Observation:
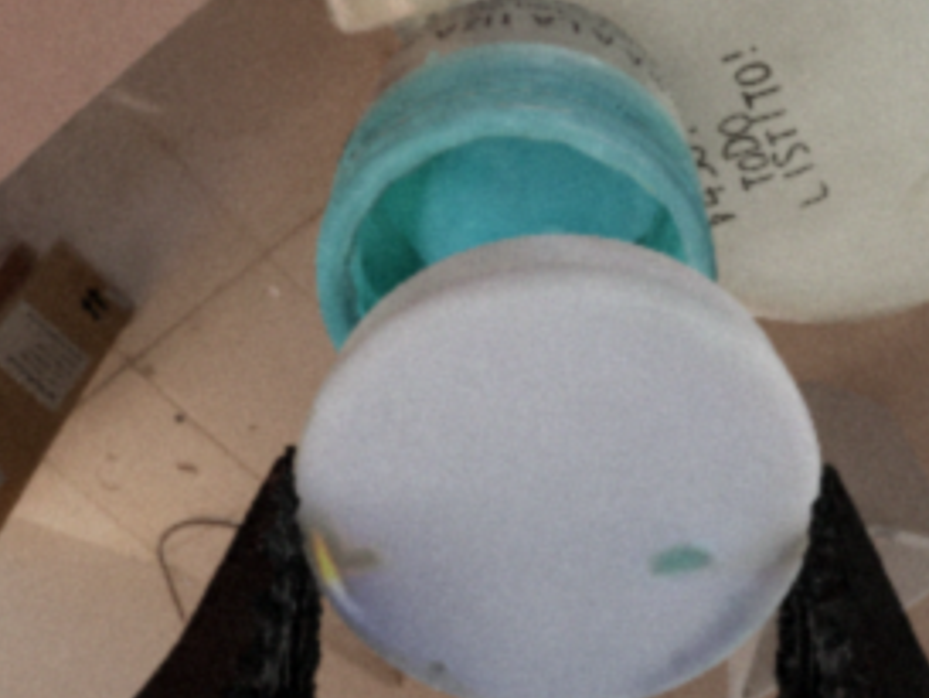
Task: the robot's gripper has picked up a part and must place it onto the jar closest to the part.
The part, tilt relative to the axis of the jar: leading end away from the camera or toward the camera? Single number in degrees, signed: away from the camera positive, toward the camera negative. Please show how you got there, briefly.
Leading end at (556, 466)
10 mm back along its center line: (557, 503)
If it were straight, that would be at (557, 516)
The difference has a component of 11.7 px toward the camera
At about 5.21 px/mm, that's 11.7 / 5.21 = 2.2 mm
Its back end leans asin(2.2 / 10) = 13° that way, so its leading end points away from the camera
Answer: 13
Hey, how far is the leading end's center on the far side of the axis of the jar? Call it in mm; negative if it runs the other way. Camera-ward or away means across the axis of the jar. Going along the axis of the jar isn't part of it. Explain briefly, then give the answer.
Leading end at (556, 466), jar at (515, 306)
Gap along the axis ≈ 30.1 mm
Pushed straight on, it lands at (553, 345)
Its miss has a component of 38.9 px away from the camera
Scale that way ≈ 4.98 px/mm
Offset = 38.9 / 4.98 = 7.8 mm
Answer: 7.8
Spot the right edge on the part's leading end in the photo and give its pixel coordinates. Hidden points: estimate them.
(794, 460)
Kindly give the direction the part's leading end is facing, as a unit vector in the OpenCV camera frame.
[0.06, -0.19, 0.98]
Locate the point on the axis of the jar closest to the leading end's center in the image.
(510, 424)
